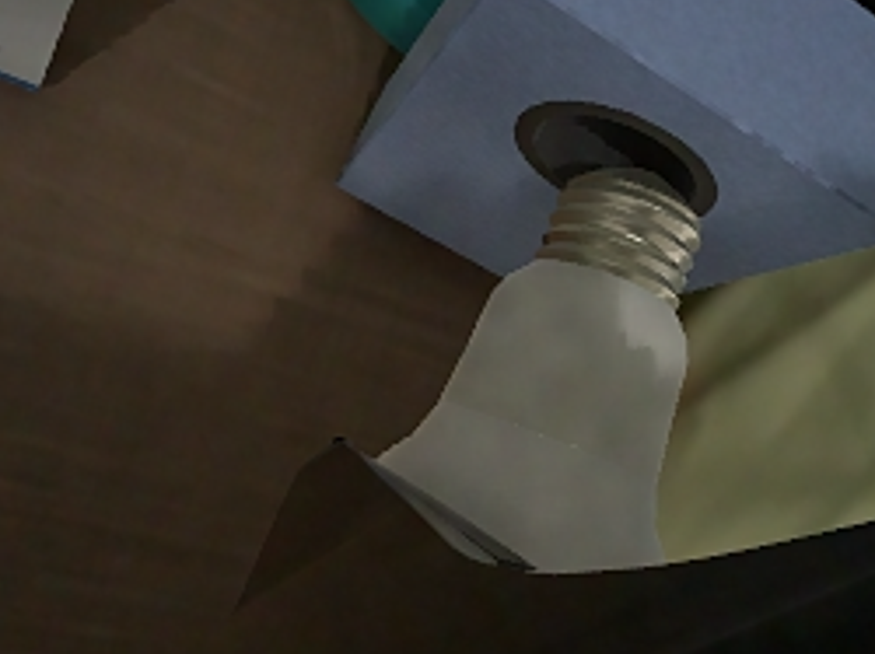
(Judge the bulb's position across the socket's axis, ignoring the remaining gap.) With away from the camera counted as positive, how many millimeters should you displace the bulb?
2.4 mm
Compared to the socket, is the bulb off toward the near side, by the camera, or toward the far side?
Toward the near side, 2.4 mm.
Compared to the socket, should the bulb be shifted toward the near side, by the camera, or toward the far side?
Toward the far side, 2.4 mm.
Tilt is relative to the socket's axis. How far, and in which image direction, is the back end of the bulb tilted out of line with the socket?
2° to the right
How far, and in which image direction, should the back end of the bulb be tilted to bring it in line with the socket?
2° to the left
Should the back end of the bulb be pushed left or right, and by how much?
Left, 2°
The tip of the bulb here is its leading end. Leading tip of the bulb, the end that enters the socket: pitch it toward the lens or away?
Away
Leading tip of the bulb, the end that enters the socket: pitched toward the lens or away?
Toward the lens
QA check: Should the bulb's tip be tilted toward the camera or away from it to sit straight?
The tip should be tilted 6° away from the camera.
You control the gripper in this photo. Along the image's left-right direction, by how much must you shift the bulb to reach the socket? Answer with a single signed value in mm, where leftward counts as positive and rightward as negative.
+5.8 mm
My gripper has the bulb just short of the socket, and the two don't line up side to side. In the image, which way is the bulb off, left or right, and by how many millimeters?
Right, 5.8 mm
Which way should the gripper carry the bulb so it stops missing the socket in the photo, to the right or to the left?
It should carry it to the left.
